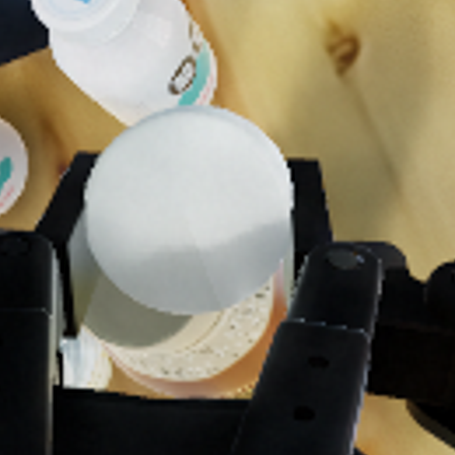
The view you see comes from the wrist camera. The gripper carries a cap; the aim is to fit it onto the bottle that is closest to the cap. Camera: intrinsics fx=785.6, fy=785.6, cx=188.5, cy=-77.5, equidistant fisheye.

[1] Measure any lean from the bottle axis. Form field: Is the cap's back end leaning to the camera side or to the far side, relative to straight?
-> The back end leans 15° to the camera side.
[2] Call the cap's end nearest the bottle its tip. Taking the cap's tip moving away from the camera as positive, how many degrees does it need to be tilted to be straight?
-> -15°
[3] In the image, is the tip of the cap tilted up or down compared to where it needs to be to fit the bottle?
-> up
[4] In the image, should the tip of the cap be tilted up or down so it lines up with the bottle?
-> down
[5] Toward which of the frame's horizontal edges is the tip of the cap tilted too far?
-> Toward the top edge
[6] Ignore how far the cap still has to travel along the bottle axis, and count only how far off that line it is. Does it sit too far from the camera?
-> No.
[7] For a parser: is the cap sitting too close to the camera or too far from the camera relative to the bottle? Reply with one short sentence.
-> It is too close to the camera.
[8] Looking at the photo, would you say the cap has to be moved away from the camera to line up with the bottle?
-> Yes
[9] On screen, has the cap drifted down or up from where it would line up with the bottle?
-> Up
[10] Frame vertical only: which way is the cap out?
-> Toward the top
